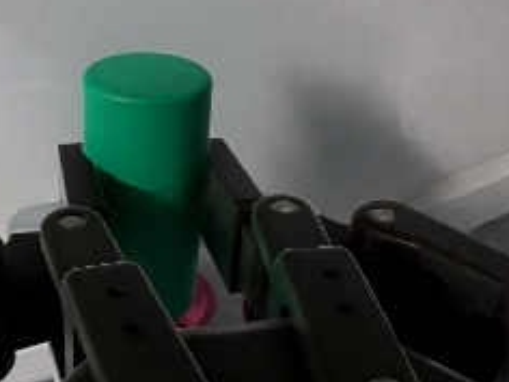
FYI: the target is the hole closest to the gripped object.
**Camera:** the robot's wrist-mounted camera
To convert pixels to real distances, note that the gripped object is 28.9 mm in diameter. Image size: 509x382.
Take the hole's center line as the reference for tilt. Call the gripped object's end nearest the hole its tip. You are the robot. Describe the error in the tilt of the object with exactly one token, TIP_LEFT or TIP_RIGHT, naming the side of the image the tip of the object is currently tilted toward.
TIP_LEFT

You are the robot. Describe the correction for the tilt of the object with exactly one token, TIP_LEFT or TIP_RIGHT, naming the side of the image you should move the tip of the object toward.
TIP_RIGHT

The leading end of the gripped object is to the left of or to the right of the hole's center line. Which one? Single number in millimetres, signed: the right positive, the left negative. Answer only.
-2.2

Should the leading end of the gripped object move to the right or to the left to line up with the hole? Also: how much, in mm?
Right, 2.2 mm

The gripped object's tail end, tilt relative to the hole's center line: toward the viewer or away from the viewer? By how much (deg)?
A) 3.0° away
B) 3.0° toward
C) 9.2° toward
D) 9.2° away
A

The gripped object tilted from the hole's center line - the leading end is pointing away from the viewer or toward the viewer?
Toward

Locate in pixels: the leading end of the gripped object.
(139,294)

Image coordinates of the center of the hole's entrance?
(148,301)

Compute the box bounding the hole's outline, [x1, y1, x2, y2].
[91, 265, 205, 343]

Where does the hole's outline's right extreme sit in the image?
(205,298)

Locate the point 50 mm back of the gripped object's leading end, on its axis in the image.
(146,120)

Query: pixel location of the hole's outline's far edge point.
(146,265)

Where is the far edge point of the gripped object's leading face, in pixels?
(138,261)

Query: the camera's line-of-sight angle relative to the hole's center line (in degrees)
47.2°

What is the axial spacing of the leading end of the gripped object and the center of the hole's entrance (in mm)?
2.8 mm

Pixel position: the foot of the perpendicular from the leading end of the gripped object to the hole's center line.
(148,294)

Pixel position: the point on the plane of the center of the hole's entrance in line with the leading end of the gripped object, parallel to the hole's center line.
(140,302)
